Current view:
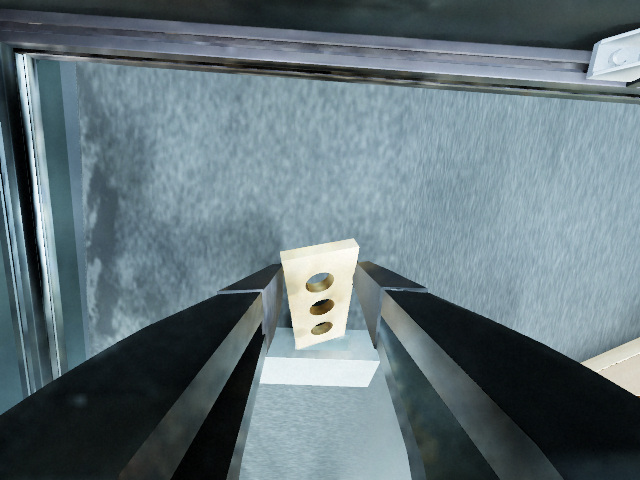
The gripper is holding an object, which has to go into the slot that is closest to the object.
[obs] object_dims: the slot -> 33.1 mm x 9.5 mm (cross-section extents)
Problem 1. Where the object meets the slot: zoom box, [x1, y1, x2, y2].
[230, 240, 390, 400]
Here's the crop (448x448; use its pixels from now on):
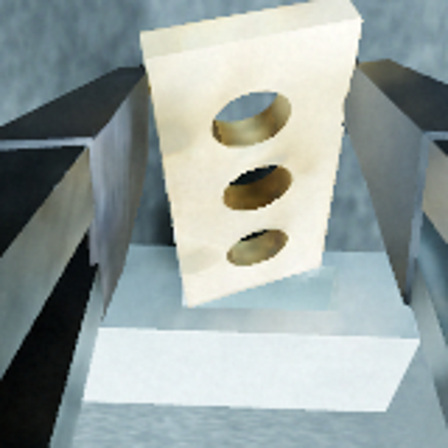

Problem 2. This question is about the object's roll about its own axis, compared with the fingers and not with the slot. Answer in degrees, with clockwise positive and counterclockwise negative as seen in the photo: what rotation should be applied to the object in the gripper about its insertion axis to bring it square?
+16.9°

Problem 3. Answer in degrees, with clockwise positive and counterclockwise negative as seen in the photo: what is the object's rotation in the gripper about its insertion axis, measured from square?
-16.9°

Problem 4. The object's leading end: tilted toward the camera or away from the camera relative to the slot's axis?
toward

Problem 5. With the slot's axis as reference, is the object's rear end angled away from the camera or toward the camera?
away

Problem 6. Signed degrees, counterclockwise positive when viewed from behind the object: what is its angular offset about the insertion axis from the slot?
+18.9
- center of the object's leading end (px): [251, 274]
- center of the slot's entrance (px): [261, 285]
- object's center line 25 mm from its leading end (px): [252, 209]
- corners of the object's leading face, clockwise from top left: [182, 282], [310, 244], [319, 267], [188, 307]
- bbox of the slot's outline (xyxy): [181, 261, 340, 311]
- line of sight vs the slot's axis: 23.1°
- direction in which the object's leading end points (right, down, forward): [0.00, 0.76, 0.65]
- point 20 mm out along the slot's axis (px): [262, 240]
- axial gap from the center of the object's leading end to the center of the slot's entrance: 5 mm
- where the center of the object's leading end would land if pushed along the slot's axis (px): [251, 285]
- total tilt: 2.0°
